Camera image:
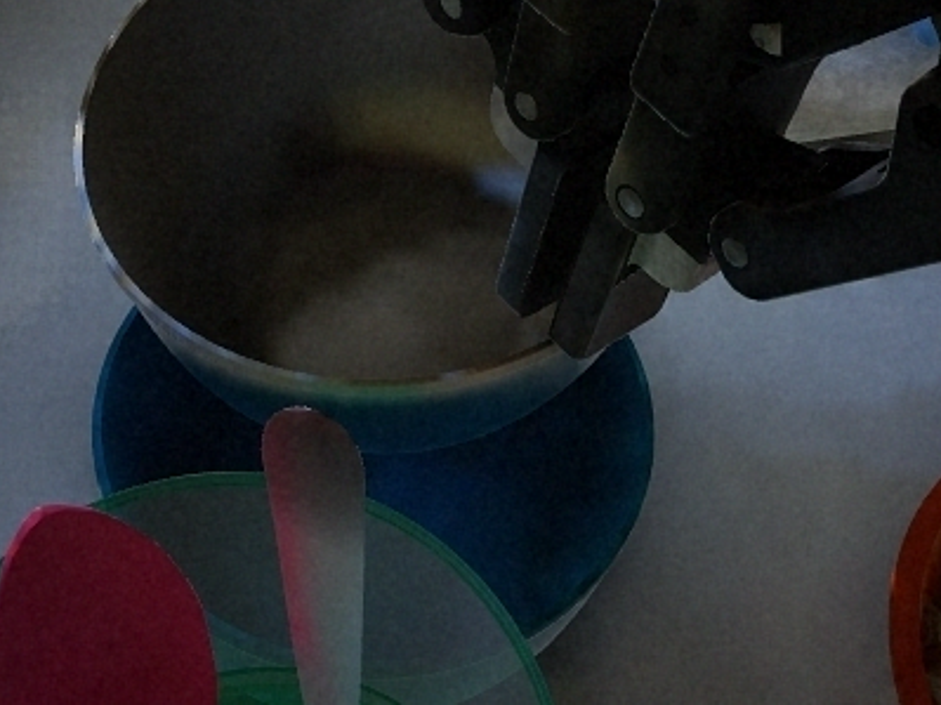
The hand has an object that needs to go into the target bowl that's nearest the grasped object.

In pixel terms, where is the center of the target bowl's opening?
x=383, y=406
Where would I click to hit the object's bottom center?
x=402, y=286
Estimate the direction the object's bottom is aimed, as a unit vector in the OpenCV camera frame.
[-0.04, 0.65, 0.76]
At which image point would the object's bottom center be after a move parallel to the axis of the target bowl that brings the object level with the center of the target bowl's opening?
x=398, y=319
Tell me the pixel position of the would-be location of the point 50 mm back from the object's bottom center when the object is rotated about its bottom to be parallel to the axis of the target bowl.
x=418, y=113
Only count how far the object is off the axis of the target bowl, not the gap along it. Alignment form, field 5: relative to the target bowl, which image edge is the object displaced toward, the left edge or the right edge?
Right edge
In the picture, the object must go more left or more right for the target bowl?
More left
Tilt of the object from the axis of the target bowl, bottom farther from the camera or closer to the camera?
Farther
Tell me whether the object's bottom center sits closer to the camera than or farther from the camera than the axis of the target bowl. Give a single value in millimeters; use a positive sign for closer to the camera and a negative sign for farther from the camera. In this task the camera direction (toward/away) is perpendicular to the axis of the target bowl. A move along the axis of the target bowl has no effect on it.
-21.7
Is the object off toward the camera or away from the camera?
away from the camera
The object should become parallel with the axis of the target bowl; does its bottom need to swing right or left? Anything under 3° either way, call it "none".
Left
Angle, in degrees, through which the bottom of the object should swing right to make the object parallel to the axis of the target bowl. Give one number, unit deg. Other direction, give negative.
-8
